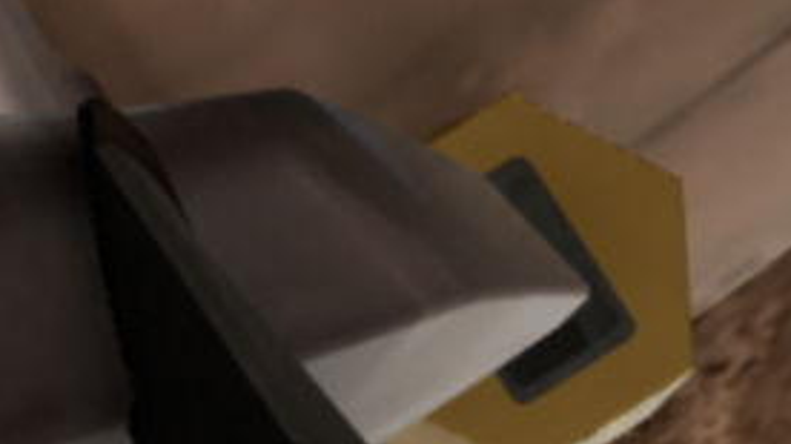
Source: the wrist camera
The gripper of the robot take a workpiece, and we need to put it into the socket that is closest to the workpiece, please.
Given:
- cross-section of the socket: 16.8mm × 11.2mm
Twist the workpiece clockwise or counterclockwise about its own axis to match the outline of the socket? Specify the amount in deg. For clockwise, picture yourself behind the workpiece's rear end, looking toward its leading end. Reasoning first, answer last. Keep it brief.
Across its leading end, its midline runs from [457, 189] to [574, 312]
Matched to the socket, that would run from [469, 179] to [562, 322]
So it's rolled about 11° counterclockwise
So: Clockwise, 11 degrees
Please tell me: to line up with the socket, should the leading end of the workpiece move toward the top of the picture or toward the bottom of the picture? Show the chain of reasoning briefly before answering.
Leading end at [515, 250], socket at [521, 278]
Gap along the axis ≈ 4.9 mm
Pushed straight in, it lands at [512, 259]
Its miss has a component of 19.3 px toward the top of the picture
Scale that way ≈ 10.99 px/mm
Offset = 19.3 / 10.99 = 1.8 mm
So: Down
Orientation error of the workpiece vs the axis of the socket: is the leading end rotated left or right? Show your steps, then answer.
Leading end at [515, 250]
50 mm back along its center line: [392, 279]
If it were straight, that would be at [556, 131]
The difference has a component of 162.9 px left
At about 14.33 px/mm, that's 162.9 / 14.33 = 11.4 mm
Its rear end leans asin(11.4 / 50) = 13° that way, so its leading end points right
So: Right
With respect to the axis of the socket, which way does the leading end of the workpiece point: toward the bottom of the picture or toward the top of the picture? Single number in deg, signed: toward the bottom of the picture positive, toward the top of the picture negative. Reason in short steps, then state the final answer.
Leading end at [515, 250]
50 mm back along its center line: [392, 279]
If it were straight, that would be at [556, 131]
The difference has a component of 142.0 px toward the bottom of the picture
At about 14.1 px/mm, that's 142.0 / 14.1 = 10.1 mm
Its rear end leans asin(10.1 / 50) = 12° that way, so its leading end points toward the top of the picture
So: -12
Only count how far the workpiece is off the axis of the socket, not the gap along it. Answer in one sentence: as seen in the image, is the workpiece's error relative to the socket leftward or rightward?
Its error is leftward.
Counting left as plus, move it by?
-0.7 mm
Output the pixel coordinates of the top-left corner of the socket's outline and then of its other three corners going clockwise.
[418, 233], [523, 168], [624, 324], [519, 391]
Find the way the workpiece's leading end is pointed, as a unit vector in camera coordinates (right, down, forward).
[0.22, 0.02, 0.98]
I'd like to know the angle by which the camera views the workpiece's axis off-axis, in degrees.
10 degrees
